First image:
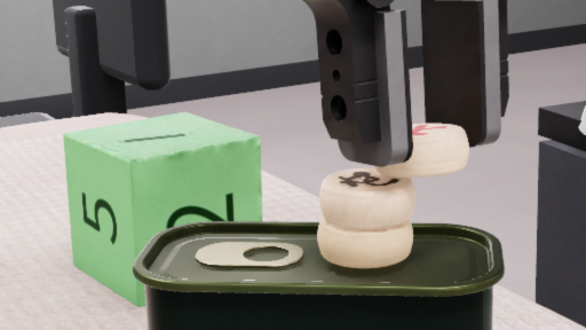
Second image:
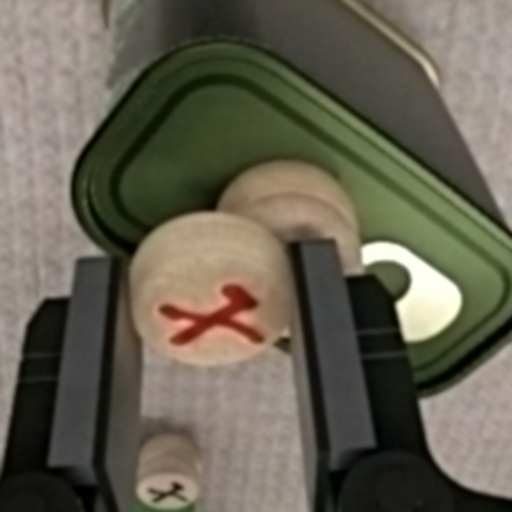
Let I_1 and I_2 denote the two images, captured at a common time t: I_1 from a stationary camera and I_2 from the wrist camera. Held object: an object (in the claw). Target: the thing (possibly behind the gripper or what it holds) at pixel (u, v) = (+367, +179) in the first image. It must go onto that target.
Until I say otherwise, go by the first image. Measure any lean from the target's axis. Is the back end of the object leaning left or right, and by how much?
Left, 3°
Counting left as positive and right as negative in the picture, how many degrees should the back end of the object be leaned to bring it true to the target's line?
-3°
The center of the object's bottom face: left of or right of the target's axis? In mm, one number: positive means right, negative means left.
13.8
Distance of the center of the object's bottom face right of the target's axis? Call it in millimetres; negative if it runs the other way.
13.8
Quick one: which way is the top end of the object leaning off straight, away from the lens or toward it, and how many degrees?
Away from the lens, 4°
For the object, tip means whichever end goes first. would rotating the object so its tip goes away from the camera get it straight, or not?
yes
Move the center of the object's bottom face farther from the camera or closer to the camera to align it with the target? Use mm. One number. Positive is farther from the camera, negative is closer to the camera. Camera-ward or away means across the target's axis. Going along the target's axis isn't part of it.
-2.7
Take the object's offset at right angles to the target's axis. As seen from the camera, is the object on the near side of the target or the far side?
far
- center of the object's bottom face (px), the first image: [420, 168]
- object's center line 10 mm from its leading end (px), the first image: [418, 130]
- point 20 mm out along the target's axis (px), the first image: [365, 102]
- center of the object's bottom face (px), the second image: [210, 267]
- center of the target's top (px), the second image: [291, 286]
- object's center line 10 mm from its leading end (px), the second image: [212, 316]
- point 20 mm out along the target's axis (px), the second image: [305, 378]
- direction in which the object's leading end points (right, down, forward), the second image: [0.04, -0.75, 0.66]
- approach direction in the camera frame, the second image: [0.04, -0.69, 0.72]
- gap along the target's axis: 1.8 mm
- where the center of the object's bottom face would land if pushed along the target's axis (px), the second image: [209, 260]
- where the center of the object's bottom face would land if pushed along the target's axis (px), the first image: [420, 175]
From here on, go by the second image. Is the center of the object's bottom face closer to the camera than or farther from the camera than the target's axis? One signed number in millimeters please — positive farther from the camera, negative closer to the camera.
-7.0
